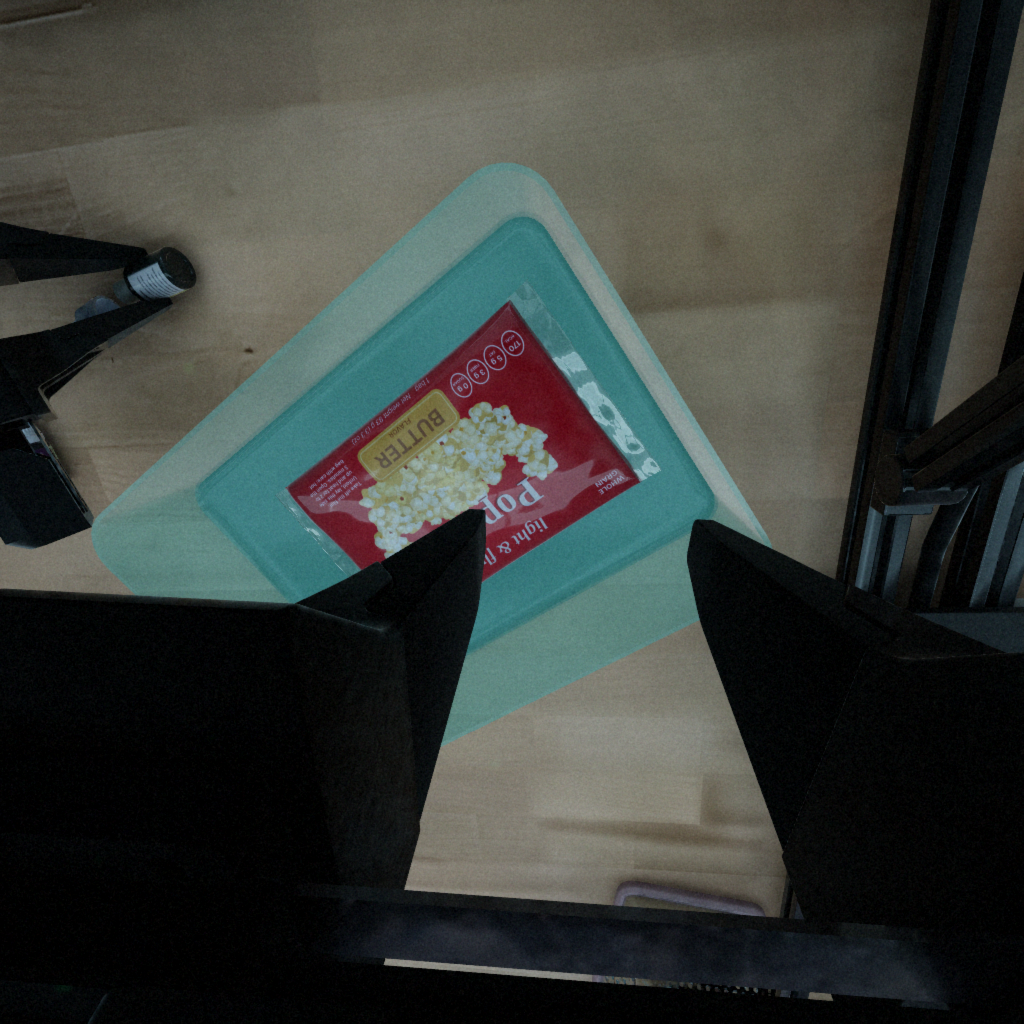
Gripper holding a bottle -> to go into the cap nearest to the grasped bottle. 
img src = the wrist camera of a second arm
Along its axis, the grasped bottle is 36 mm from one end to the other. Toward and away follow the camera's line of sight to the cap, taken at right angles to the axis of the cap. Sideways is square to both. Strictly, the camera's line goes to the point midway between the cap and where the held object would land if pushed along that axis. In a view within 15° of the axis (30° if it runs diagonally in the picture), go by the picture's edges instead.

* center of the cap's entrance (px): (110, 313)
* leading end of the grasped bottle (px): (124, 293)
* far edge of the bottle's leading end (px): (131, 290)
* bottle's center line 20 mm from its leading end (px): (154, 278)
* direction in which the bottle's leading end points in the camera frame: [-0.93, 0.22, 0.28]
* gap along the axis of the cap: 12 mm
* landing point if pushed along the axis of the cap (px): (104, 301)
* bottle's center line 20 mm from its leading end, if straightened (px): (156, 278)
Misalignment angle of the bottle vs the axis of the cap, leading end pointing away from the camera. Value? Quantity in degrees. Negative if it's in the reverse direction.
4
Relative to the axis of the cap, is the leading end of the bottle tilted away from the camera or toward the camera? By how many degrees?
4 deg away
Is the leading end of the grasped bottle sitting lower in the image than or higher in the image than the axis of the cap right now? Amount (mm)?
5 mm higher
